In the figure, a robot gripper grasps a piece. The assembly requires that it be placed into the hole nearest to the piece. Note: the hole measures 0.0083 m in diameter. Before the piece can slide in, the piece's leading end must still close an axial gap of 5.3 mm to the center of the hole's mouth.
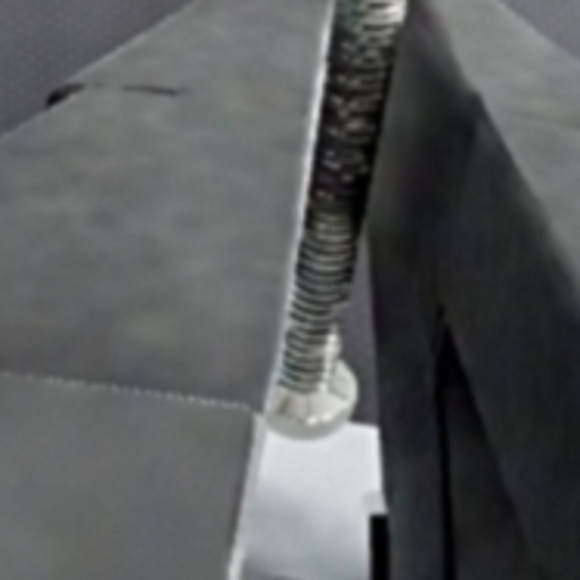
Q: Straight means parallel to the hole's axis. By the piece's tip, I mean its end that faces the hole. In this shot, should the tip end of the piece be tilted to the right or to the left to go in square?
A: It should be tilted to the right.
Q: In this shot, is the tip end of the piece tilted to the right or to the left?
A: It's tilted to the left.
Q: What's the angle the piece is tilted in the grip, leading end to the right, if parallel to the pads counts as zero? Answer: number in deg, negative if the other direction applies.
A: +1
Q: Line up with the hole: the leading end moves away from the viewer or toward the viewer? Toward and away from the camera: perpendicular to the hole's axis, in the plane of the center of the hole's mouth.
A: Away
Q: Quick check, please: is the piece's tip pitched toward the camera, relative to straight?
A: No
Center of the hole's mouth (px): (423, 510)
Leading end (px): (294, 414)
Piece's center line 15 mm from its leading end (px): (332, 212)
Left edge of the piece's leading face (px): (240, 403)
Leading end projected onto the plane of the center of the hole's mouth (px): (285, 502)
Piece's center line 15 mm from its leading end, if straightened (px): (322, 169)
